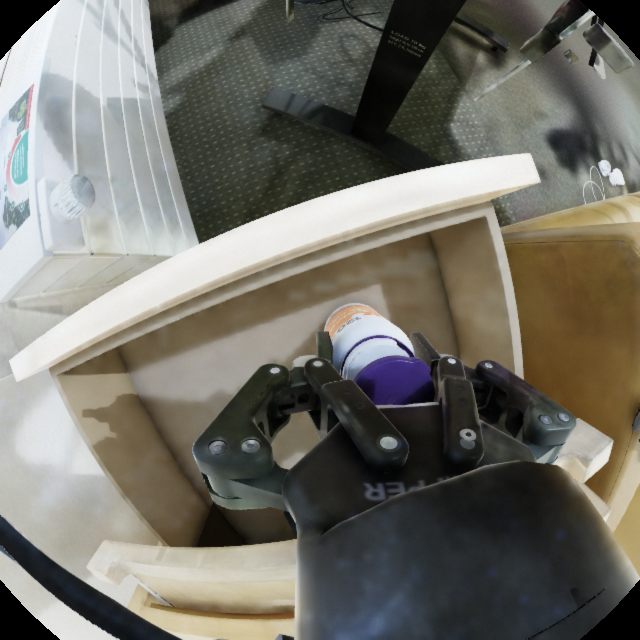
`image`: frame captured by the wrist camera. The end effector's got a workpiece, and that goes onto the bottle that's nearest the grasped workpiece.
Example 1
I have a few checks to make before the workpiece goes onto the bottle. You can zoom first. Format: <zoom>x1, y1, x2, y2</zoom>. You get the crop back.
<zoom>330, 330, 470, 470</zoom>
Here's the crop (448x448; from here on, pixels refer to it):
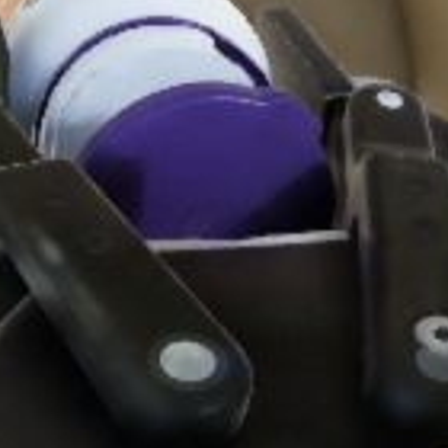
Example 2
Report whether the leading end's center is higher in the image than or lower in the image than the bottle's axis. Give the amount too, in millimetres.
1 mm lower
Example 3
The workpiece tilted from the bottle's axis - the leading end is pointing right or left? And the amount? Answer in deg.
0.7° left
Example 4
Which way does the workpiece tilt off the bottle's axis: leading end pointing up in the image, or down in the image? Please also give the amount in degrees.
0.3° down
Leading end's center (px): [197, 213]
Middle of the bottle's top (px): [165, 155]
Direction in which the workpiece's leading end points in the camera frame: [-0.04, -0.17, 0.98]
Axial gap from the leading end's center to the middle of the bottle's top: 20 mm
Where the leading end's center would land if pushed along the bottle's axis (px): [164, 159]
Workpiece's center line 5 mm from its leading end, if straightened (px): [207, 229]
